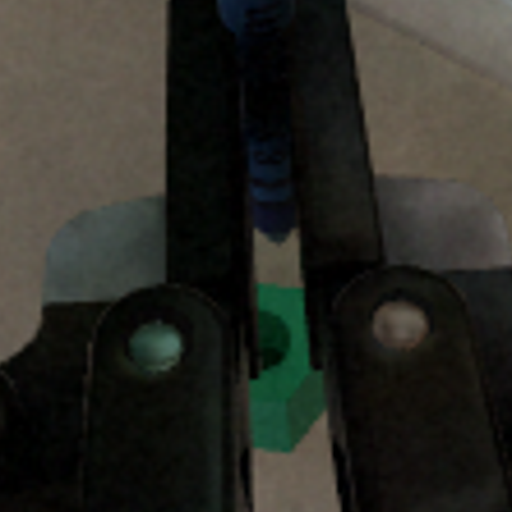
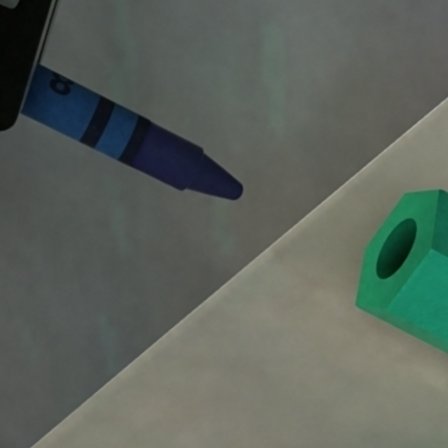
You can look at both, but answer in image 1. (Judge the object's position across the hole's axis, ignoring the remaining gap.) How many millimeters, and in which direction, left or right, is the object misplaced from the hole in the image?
4.8 mm, right

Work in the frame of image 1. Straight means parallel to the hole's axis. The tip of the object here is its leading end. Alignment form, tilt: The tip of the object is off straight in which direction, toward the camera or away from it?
The tip is off straight by 2° toward the camera.

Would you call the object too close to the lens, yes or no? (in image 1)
No

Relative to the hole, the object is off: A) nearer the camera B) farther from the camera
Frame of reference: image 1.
B

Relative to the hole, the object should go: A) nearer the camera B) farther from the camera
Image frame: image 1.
A
